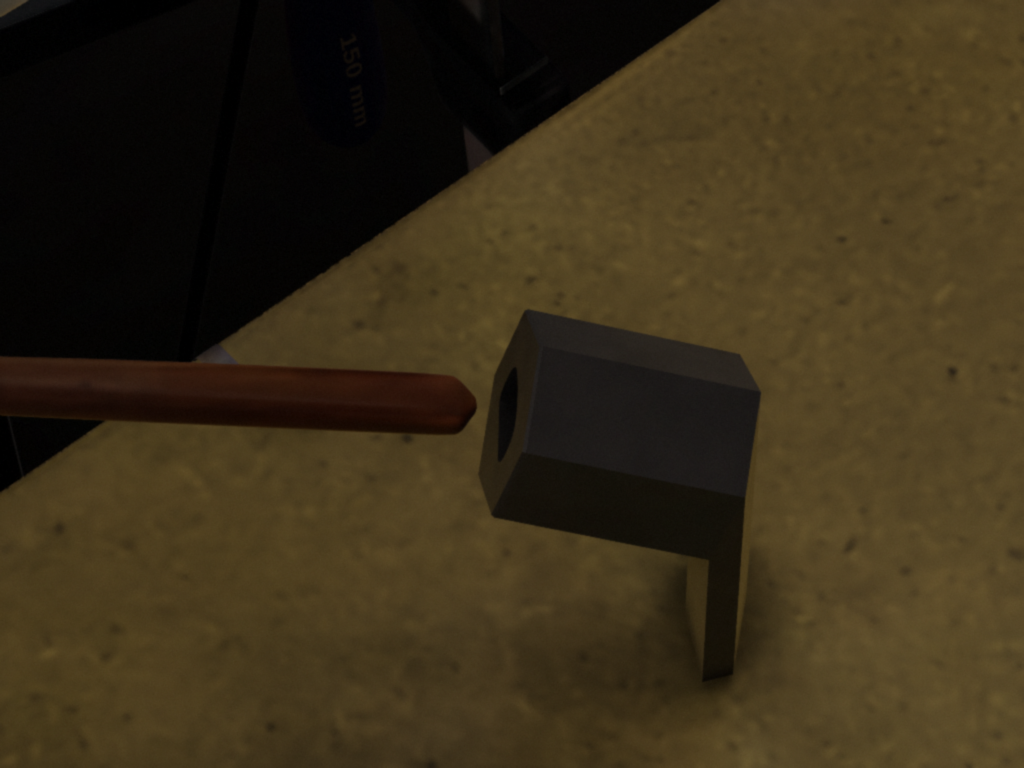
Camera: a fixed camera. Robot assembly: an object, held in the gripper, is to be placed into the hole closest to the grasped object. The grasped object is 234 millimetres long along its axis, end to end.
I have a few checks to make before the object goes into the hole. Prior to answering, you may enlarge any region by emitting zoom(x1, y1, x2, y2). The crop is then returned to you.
zoom(290, 220, 640, 570)
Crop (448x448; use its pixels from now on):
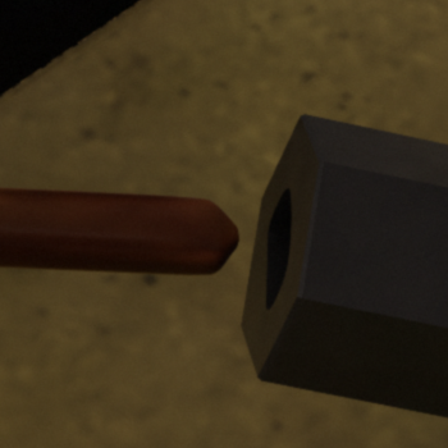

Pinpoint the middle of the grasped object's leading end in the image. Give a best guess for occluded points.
(237, 237)

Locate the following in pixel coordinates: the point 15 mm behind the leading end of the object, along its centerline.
(131, 232)

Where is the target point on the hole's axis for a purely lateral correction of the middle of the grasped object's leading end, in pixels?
(237, 237)

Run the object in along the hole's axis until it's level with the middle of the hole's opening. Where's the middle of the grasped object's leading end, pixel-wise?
(278, 246)

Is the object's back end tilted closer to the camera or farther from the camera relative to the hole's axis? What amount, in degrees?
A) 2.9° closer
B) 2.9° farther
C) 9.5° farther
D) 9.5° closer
A

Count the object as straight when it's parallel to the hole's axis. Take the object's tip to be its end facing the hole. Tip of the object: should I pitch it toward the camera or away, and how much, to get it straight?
Toward, 2.9°

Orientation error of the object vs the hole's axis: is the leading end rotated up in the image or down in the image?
up

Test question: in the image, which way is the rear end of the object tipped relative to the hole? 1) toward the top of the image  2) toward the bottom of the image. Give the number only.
2
